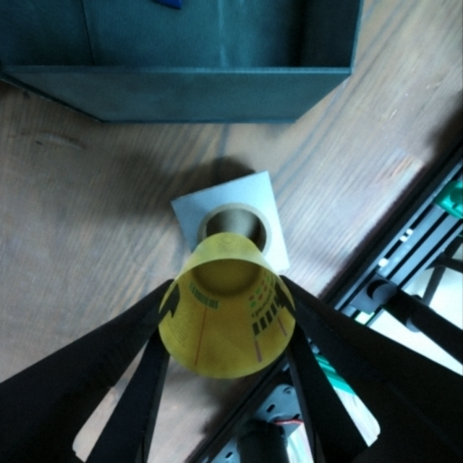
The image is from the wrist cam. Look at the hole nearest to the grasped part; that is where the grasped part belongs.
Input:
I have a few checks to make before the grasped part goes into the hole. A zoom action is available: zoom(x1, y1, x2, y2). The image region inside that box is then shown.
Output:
zoom(100, 180, 360, 440)
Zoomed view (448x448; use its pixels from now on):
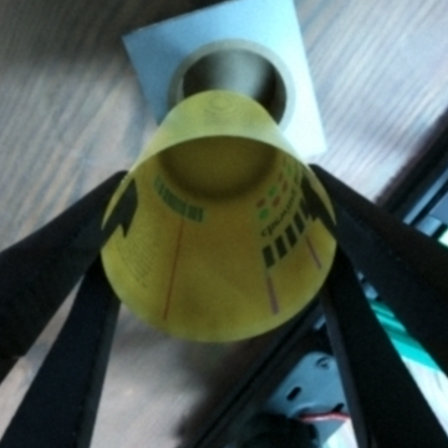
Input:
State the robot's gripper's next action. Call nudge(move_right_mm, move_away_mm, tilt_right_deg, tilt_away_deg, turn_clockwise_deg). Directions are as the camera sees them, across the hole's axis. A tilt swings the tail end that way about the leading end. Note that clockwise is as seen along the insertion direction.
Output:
nudge(7.8, -12.6, -1, 6, 0)
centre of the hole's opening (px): (232, 101)
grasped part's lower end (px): (217, 145)
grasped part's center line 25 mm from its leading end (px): (218, 170)
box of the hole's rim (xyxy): [176, 48, 286, 150]
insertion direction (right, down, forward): [-0.03, -0.28, 0.96]
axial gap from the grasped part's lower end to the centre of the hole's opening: 19.6 mm
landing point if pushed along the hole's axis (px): (217, 127)
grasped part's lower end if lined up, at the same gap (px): (234, 116)
